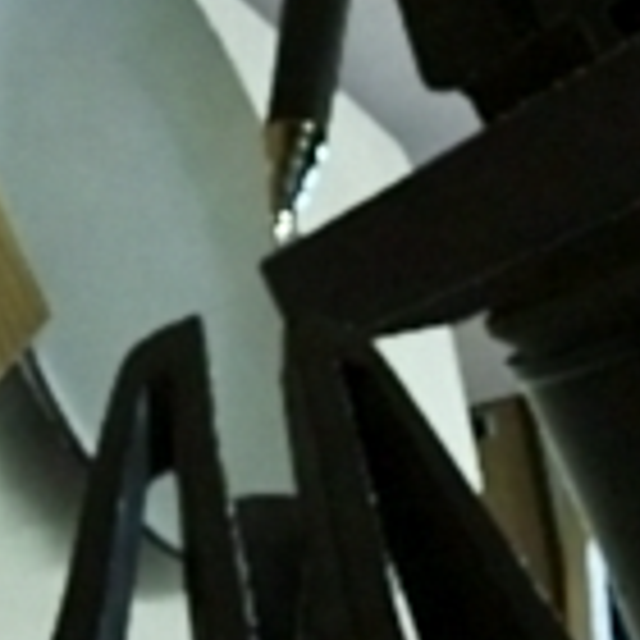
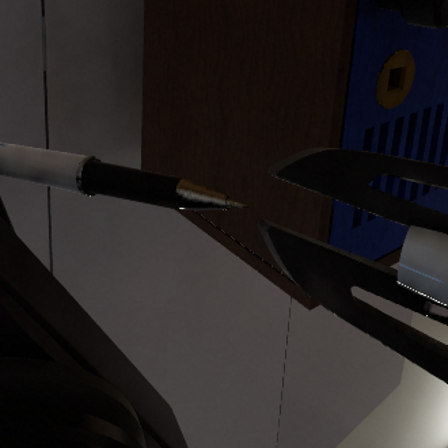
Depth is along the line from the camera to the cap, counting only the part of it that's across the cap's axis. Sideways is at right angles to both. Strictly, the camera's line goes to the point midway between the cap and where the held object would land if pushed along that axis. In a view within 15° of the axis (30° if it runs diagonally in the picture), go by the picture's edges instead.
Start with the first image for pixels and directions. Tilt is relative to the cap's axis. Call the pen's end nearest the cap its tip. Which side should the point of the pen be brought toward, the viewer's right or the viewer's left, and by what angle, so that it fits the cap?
The viewer's right, 12°
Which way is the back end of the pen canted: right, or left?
It's canted right.
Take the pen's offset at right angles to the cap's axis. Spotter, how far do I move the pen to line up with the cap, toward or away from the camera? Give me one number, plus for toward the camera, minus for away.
-3.7 mm
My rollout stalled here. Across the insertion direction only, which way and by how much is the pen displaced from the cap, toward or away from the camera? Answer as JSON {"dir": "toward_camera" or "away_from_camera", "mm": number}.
{"dir": "toward_camera", "mm": 3.7}
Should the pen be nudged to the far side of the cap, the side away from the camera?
Yes
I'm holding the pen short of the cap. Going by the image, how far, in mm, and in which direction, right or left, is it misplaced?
3.1 mm, right
